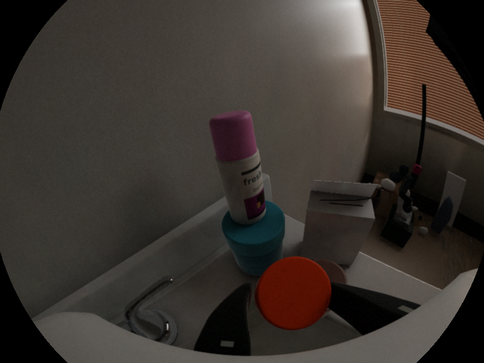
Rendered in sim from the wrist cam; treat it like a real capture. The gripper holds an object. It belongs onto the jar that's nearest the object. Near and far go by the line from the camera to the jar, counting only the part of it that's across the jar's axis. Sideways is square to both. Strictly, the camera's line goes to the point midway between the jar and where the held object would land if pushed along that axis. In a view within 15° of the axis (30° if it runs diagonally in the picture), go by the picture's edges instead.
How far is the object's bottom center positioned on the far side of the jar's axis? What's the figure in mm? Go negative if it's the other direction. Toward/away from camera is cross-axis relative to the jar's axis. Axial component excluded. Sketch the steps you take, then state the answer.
Bottom at (290,294), jar at (321,281)
Gap along the axis ≈ 18.6 mm
Pushed straight on, it lands at (288,300)
Its miss has a component of 27.9 px toward the camera
Scale that way ≈ 1.02 px/mm
Offset = 27.9 / 1.02 = 27.4 mm
So: -27.4
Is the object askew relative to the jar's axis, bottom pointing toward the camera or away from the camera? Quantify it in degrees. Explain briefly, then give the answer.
Bottom at (290,294)
10 mm back along its center line: (293,293)
If it were straight, that would be at (290,289)
The difference has a component of 2.3 px toward the camera
At about 1.26 px/mm, that's 2.3 / 1.26 = 1.8 mm
Its tail end leans asin(1.8 / 10) = 10° that way, so its bottom points away from the camera
So: 10° away
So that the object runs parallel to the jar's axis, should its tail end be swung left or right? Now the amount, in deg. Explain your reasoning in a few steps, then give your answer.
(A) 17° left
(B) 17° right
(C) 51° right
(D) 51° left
Bottom at (290,294)
10 mm back along its center line: (293,293)
If it were straight, that would be at (290,289)
The difference has a component of 3.9 px right
At about 1.34 px/mm, that's 3.9 / 1.34 = 2.9 mm
Its tail end leans asin(2.9 / 10) = 17° that way, so its bottom points left
So: A
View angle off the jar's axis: 26°
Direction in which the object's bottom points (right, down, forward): [0.00, 0.64, 0.77]
